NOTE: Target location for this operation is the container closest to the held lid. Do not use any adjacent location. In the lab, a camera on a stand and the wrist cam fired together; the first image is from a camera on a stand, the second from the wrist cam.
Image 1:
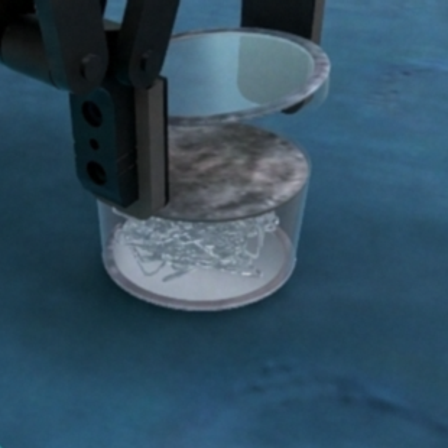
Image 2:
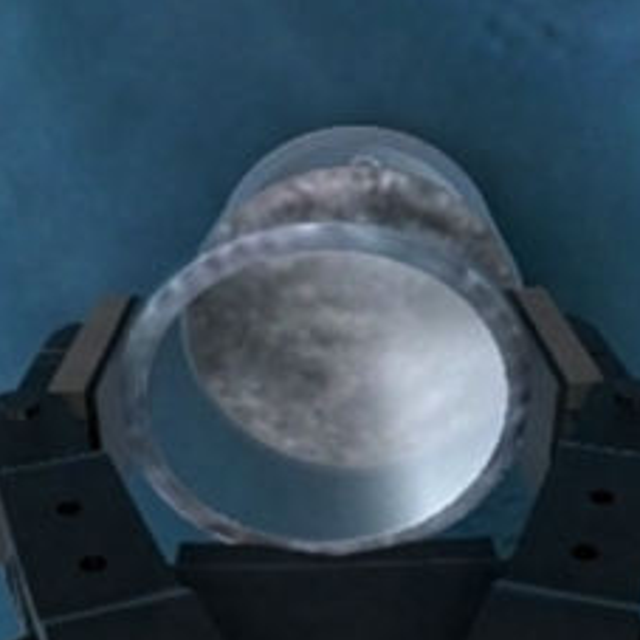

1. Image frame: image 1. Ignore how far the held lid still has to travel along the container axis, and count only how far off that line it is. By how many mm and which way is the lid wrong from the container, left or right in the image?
1.5 mm right
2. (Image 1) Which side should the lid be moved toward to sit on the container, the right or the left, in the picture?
left
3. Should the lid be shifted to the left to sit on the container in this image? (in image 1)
Yes
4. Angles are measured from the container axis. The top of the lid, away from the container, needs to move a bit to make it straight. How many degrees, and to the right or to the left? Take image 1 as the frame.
5° to the right
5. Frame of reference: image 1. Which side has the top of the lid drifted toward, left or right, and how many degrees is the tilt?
Left, 5°
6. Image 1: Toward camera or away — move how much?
3.6 mm toward the camera.
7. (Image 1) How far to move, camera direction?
3.6 mm toward the camera.
